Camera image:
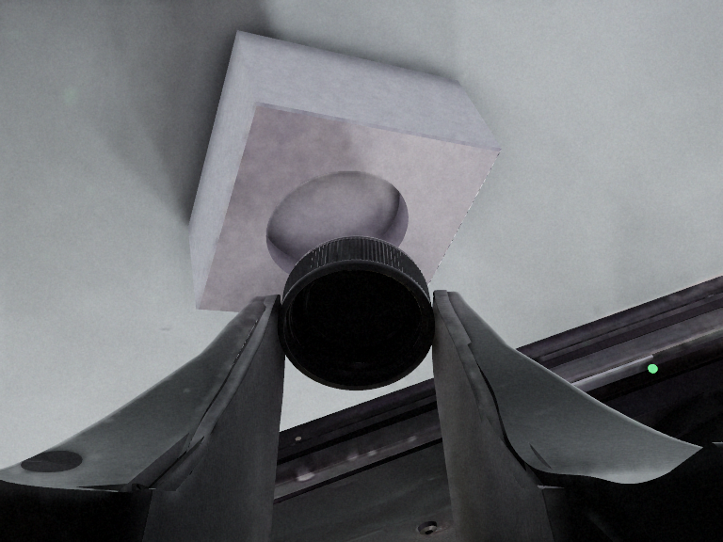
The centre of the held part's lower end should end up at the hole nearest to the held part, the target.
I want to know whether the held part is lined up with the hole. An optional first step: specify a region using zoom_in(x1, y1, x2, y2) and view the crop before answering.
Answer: zoom_in(190, 40, 500, 350)
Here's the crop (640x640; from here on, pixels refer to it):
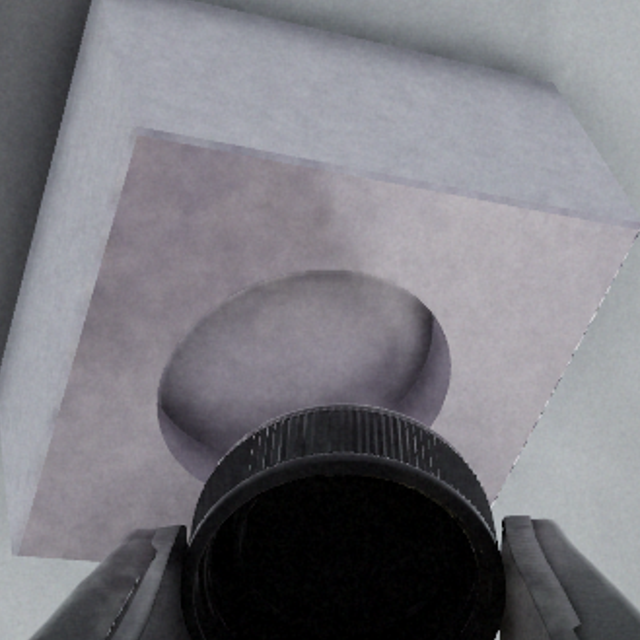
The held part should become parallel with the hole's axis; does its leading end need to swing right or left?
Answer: Left
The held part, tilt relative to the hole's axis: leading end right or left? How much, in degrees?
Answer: 10° right
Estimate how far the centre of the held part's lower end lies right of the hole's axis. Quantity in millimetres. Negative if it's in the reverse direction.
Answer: -1
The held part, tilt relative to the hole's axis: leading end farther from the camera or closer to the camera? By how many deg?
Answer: 15° farther
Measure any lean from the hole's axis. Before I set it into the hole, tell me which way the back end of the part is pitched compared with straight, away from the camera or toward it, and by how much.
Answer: Toward the camera by 15°
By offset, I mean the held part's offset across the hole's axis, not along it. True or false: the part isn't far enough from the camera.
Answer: False
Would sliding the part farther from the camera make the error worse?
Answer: Yes
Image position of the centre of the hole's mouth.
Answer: (306, 393)
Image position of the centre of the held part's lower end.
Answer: (343, 525)
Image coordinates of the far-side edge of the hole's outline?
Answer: (338, 492)
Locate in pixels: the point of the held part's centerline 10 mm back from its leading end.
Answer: (343, 584)
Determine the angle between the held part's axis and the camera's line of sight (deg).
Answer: 33
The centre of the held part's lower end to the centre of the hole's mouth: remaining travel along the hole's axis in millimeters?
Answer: 19 mm
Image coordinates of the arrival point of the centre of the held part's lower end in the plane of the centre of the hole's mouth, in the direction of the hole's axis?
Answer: (304, 404)
